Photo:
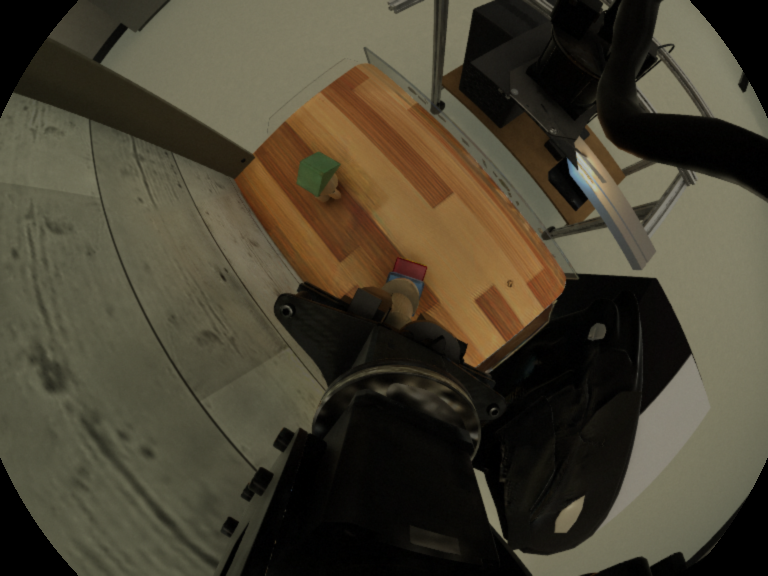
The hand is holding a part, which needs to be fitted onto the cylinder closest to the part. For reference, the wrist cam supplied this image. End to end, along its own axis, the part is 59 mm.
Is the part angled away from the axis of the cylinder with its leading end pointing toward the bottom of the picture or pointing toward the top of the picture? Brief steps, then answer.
Leading end at [395, 310]
30 mm back along its center line: [395, 320]
If it were straight, that would be at [391, 317]
The difference has a component of 3.7 px toward the bottom of the picture
At about 1.65 px/mm, that's 3.7 / 1.65 = 2.2 mm
Its back end leans asin(2.2 / 30) = 4° that way, so its leading end points toward the top of the picture
Final answer: up
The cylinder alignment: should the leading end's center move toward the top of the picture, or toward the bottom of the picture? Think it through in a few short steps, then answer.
Leading end at [395, 310], cylinder at [398, 299]
Gap along the axis ≈ 3.4 mm
Pushed straight on, it lands at [395, 309]
Its miss has a component of 9.6 px toward the bottom of the picture
Scale that way ≈ 1.4 px/mm
Offset = 9.6 / 1.4 = 6.9 mm
Final answer: up
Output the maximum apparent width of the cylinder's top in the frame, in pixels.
42 px
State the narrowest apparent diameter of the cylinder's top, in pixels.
41 px
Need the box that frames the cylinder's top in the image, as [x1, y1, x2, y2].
[377, 279, 419, 320]
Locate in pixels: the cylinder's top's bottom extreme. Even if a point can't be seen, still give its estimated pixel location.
[398, 320]
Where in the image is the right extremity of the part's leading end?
[412, 309]
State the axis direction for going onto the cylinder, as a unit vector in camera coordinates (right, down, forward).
[0.12, -0.07, 0.99]
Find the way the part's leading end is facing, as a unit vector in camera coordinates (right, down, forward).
[0.04, -0.14, 0.99]
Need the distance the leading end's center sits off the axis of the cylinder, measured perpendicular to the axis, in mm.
7.1 mm
